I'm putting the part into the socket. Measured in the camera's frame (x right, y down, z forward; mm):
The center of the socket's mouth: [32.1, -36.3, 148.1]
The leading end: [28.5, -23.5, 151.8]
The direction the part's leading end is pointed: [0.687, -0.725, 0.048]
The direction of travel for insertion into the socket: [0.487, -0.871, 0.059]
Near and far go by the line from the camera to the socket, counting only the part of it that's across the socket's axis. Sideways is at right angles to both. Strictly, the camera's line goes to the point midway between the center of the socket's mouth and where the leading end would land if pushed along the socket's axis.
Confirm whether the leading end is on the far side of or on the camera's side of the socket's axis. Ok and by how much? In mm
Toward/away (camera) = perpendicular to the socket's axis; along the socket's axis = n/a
Far side, 5 mm
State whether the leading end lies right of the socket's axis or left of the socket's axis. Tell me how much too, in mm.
Right, 3 mm
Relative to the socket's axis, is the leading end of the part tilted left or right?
Right
